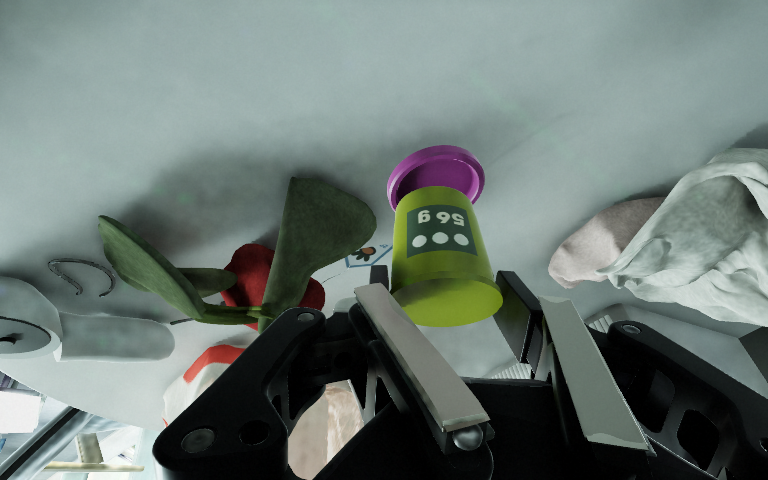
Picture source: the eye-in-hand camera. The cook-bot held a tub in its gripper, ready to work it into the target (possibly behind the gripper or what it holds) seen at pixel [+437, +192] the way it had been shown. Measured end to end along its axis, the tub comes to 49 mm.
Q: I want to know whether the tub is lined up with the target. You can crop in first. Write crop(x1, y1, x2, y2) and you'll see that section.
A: crop(290, 120, 550, 380)
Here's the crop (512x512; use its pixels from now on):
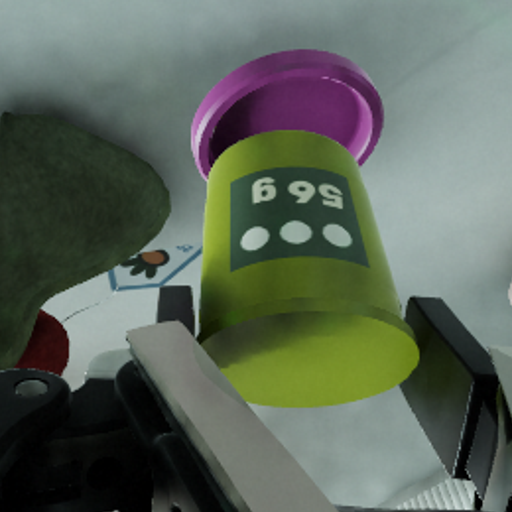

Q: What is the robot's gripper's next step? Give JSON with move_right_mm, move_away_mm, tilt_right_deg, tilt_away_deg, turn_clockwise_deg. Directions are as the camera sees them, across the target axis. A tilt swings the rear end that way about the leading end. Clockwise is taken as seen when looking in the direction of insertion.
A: {"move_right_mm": 4.4, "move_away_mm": 3.9, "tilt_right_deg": 10, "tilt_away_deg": -2, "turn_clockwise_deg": 0}
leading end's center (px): (283,179)
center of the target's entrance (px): (290,142)
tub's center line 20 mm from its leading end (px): (287,247)
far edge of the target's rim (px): (304,192)
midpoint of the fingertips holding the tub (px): (295,325)
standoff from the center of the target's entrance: 14.6 mm
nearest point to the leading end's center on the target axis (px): (303,183)
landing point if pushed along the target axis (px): (270,137)
